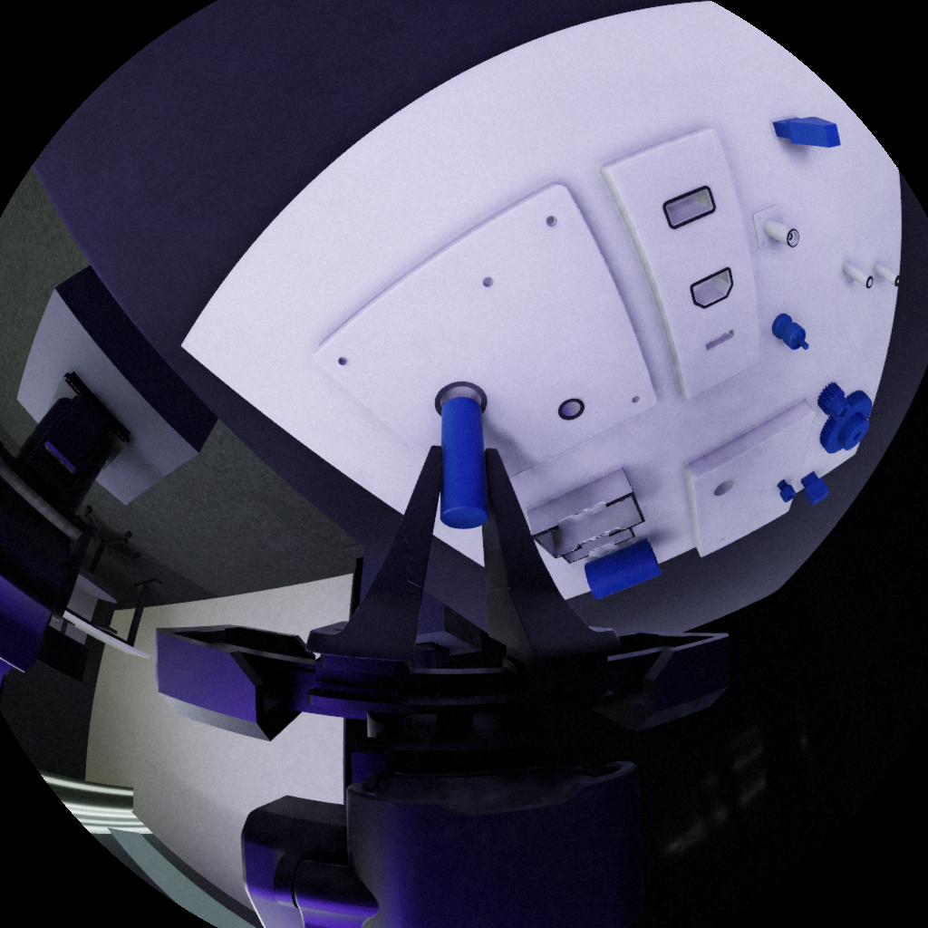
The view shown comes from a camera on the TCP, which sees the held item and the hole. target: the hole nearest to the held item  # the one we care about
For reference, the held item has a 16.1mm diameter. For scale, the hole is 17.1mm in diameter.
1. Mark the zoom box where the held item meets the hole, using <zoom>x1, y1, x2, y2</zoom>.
<zoom>340, 340, 540, 540</zoom>
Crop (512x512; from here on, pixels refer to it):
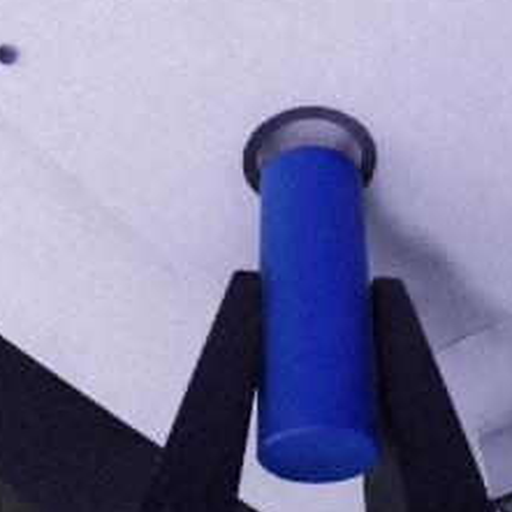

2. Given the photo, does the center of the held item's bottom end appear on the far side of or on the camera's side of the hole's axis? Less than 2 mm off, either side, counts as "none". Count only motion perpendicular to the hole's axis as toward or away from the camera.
none

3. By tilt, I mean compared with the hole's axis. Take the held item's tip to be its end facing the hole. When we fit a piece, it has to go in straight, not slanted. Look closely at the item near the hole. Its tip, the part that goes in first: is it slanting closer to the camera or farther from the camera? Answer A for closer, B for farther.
A

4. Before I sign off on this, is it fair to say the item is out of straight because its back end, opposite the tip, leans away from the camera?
Yes
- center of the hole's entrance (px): (309, 162)
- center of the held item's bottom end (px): (311, 179)
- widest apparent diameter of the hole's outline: 105 px
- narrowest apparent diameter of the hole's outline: 83 px
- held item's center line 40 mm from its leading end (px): (317, 397)
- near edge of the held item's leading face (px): (307, 143)
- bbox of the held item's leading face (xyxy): [261, 143, 361, 213]
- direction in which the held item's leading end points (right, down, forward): [-0.02, -0.82, 0.58]
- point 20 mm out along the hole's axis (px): (317, 244)
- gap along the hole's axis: 4.5 mm
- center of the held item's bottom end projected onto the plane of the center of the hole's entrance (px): (309, 162)
